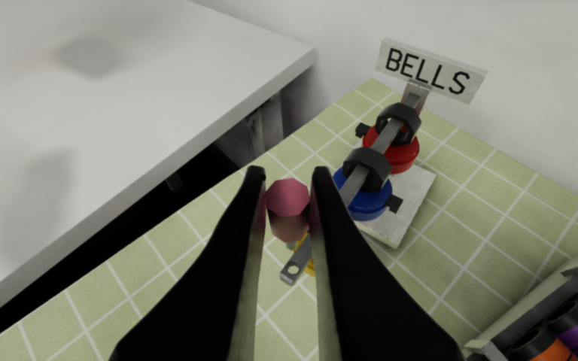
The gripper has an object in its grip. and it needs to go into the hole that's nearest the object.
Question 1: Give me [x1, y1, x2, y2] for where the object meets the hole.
[250, 190, 350, 290]
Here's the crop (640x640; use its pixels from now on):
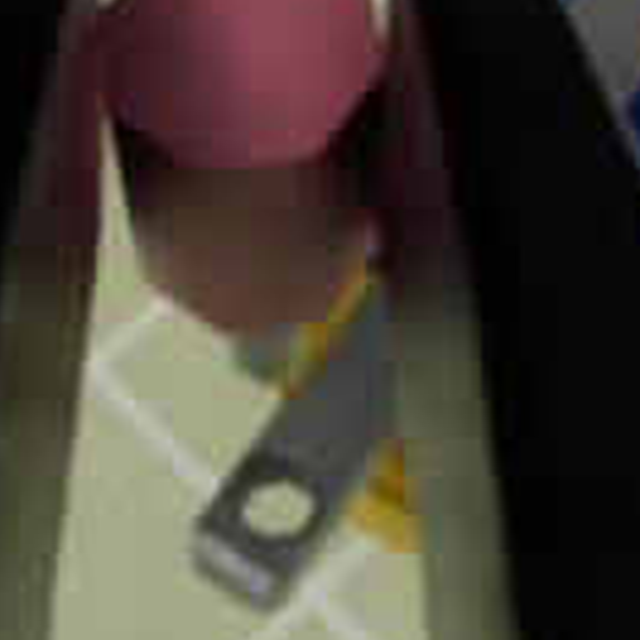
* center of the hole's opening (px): (278, 495)
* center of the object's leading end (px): (268, 373)
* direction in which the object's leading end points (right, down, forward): [0.04, 0.55, 0.83]
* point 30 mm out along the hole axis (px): (271, 354)
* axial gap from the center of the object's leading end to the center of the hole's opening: 27.9 mm
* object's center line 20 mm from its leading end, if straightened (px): (262, 253)
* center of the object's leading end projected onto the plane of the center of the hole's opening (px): (275, 501)

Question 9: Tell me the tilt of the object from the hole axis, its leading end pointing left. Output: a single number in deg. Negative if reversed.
-1

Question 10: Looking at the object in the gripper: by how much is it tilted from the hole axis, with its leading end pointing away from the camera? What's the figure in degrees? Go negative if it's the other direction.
1

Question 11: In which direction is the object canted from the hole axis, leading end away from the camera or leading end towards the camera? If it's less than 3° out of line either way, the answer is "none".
none

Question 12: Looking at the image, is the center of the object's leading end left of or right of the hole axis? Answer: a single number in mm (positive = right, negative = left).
-0.3

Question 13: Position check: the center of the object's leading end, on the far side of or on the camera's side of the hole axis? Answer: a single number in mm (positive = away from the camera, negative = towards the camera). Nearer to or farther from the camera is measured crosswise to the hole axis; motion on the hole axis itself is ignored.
-0.6

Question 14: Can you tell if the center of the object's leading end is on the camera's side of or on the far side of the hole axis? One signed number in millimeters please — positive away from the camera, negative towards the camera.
-0.6
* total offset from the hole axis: 0.6 mm
